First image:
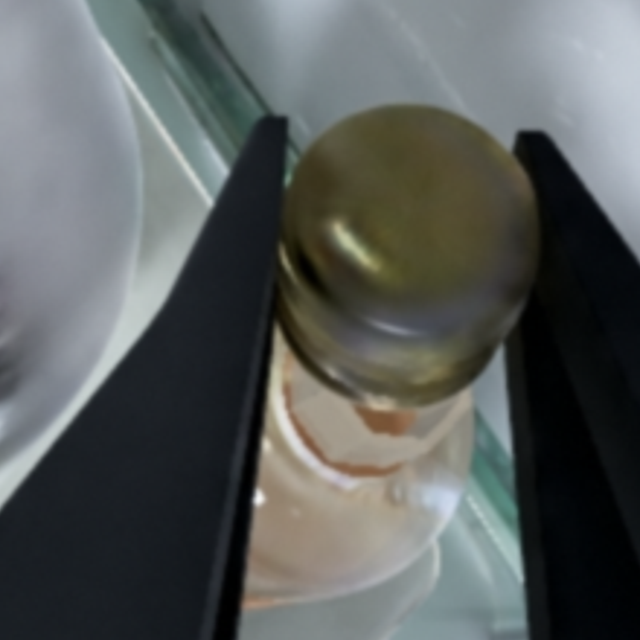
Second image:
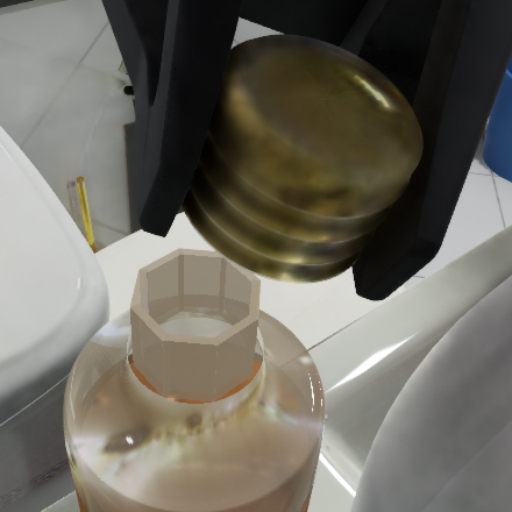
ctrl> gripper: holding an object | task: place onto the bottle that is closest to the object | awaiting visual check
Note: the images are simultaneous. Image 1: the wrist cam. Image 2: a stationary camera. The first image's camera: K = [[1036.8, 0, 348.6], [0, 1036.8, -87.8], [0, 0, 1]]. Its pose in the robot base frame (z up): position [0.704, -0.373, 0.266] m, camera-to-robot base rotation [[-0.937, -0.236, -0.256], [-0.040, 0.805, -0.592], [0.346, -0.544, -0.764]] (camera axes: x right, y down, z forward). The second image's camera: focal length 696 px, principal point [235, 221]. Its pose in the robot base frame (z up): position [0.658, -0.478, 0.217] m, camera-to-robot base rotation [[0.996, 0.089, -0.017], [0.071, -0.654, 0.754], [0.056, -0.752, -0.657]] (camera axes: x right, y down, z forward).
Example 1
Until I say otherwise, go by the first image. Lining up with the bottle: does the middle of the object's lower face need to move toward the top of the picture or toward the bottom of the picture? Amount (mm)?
down, 3.0 mm
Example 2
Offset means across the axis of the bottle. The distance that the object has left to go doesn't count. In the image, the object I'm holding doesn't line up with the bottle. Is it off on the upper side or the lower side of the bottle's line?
upper
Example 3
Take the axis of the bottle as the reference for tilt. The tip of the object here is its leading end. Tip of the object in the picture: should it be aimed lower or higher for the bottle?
higher
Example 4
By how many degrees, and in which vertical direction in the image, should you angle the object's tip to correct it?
6° up
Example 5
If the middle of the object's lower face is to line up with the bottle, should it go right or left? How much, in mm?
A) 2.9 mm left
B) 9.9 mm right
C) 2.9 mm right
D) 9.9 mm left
B
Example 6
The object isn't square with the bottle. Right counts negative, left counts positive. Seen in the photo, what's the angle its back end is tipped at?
15°
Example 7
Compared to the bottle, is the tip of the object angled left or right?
Right.
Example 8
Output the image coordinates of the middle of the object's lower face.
[390, 283]
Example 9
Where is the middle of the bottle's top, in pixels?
[398, 362]
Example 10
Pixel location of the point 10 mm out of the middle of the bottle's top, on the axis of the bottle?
[431, 344]
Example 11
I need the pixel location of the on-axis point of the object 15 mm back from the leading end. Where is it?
[408, 223]
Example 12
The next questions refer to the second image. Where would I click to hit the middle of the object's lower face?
[274, 201]
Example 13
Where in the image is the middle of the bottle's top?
[197, 293]
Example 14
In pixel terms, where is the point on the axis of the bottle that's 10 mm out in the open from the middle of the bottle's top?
[198, 246]
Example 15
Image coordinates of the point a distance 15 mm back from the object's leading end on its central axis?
[319, 117]
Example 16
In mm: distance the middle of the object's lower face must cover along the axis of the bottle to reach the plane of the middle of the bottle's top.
21.8 mm
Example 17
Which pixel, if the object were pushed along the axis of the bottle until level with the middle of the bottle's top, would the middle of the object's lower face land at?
[261, 311]
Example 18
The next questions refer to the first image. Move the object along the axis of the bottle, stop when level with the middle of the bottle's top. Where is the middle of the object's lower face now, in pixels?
[324, 330]
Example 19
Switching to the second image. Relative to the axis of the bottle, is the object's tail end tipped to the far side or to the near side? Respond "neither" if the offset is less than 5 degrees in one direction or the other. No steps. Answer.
near side
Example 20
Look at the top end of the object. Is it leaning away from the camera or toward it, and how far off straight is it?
Toward the camera, 6 degrees
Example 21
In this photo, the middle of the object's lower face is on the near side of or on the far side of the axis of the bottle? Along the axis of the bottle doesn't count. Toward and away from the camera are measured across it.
near side
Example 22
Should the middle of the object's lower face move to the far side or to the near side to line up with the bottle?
far side
